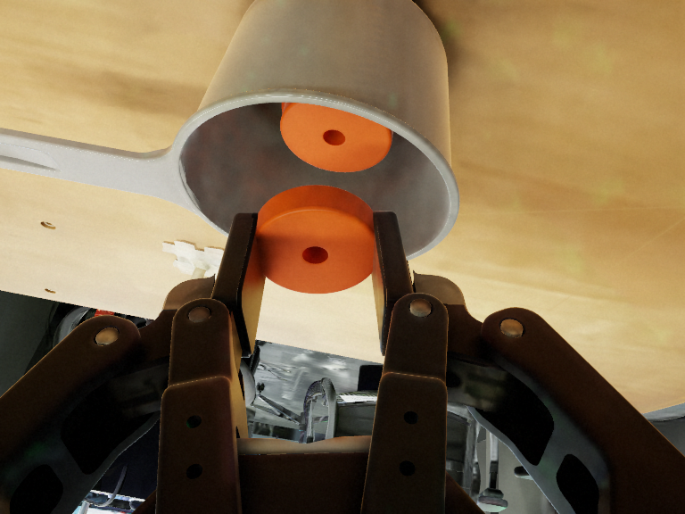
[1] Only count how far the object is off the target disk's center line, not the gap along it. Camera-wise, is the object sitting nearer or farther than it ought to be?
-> farther
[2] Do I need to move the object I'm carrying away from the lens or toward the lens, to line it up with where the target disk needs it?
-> I need to move it toward the lens.
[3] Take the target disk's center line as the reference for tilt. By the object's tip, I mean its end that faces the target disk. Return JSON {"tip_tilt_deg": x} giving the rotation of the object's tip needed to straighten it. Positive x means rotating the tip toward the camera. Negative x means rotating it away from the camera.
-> {"tip_tilt_deg": 14}
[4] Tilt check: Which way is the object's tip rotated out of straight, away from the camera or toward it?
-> The tip is rotated 14° away from the camera.
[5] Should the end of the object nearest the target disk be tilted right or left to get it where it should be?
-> right
